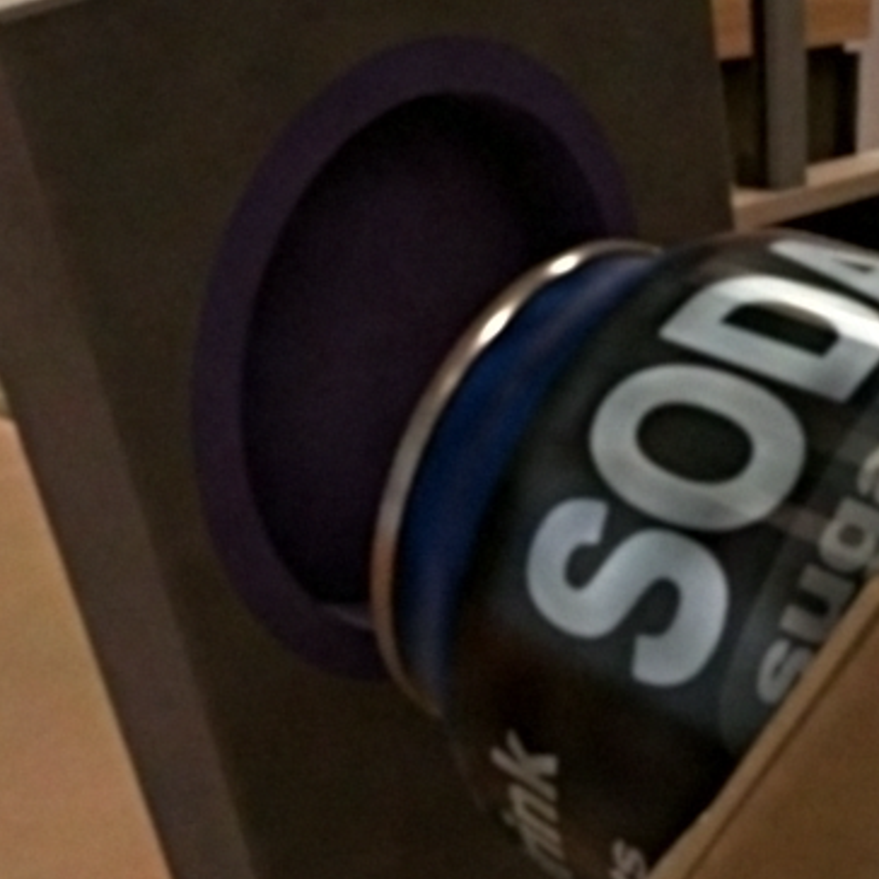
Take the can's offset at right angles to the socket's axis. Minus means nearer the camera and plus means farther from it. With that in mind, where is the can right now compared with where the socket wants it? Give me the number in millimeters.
+7 mm

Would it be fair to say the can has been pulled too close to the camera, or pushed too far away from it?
pushed

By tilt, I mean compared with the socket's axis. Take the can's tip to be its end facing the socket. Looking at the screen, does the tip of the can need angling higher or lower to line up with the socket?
Lower

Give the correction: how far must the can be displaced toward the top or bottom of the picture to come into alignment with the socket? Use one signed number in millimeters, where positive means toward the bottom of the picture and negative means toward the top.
-10 mm

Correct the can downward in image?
No

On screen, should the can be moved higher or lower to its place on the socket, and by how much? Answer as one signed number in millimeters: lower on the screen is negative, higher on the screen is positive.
+10 mm

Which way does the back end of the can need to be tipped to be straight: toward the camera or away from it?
The back end needs to be tipped toward the camera.

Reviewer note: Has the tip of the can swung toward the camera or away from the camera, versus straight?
The tip has swung 3° toward the camera.
